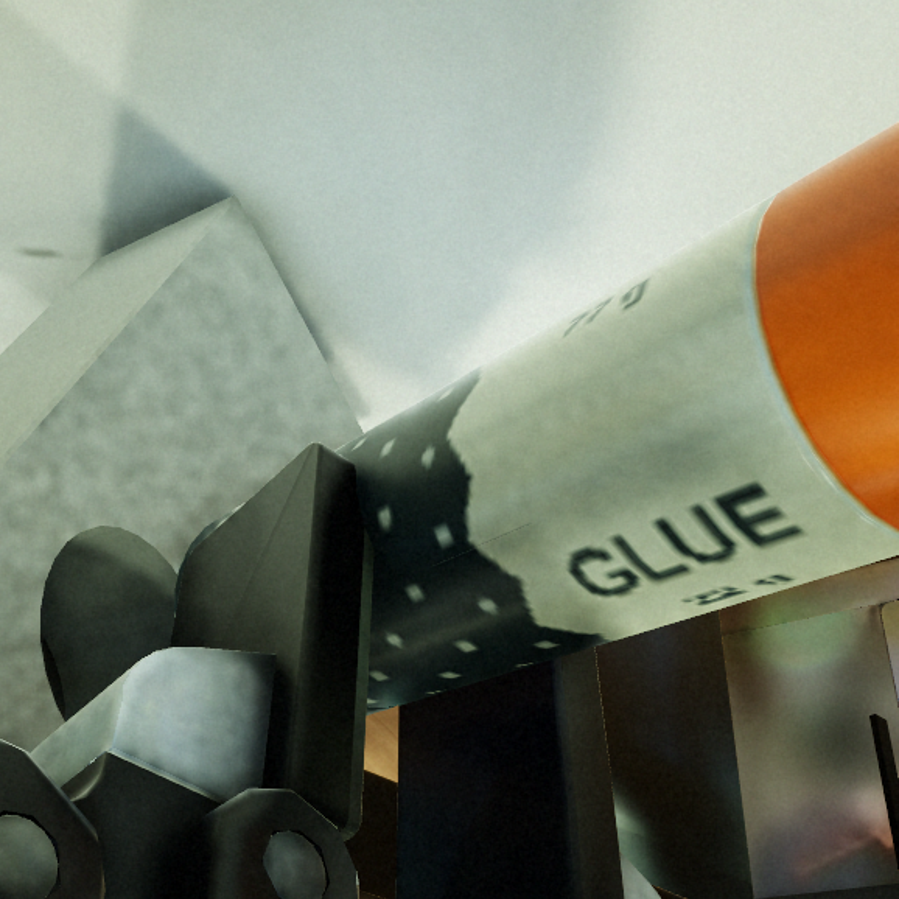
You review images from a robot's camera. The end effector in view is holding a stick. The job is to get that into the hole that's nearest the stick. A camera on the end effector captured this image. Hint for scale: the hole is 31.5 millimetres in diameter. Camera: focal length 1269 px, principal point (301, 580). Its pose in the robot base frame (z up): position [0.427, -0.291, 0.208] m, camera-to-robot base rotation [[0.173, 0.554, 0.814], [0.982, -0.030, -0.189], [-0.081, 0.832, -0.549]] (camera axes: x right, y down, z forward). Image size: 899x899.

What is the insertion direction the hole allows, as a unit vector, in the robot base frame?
[0.38, -0.93, 0.00]
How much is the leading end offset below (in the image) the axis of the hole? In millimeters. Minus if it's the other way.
+0.4
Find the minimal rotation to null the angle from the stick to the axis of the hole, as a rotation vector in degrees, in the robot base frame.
[-8, -3, -22]
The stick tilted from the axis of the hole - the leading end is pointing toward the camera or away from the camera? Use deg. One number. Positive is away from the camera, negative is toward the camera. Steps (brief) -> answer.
If it were straight, the stick would be seen about 59° from end-on
It's seen about 37° from end-on
Its back end leans 59 - 37 = 22° toward the camera, so its leading end points away from the camera
=> +22
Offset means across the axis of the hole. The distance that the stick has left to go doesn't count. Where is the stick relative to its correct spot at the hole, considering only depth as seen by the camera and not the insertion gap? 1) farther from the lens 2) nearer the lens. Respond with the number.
1
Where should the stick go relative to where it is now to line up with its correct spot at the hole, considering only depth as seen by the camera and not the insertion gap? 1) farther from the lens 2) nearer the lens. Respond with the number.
2
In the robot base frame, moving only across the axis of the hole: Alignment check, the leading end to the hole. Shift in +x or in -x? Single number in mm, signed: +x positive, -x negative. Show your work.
Move down in the image ≈ -0.4 mm, along [0.56, 0.23, 0.80]
Move away from the camera ≈ -1.2 mm, along [0.74, 0.30, -0.61]
x: -0.4 × 0.56 + -1.2 × 0.74 = -1.1 mm
=> -1.1
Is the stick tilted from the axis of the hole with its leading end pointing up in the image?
no
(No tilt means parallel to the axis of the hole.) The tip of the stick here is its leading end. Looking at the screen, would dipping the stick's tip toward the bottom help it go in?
No
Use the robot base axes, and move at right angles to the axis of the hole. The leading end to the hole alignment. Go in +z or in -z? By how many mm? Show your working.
Move down in the image ≈ -0.4 mm, along [0.56, 0.23, 0.80]
Move away from the camera ≈ -1.2 mm, along [0.74, 0.30, -0.61]
z: -0.4 × 0.8 + -1.2 × -0.61 = 0.4 mm
=> +z, 0.4 mm
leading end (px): (273, 621)
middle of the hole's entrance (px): (133, 655)
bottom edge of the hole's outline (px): (168, 785)
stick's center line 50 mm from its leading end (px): (612, 464)
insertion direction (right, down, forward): [-0.84, 0.24, 0.48]
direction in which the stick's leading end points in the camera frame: [-0.57, 0.28, 0.78]
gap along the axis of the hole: 18.9 mm
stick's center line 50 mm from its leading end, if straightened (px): (723, 501)
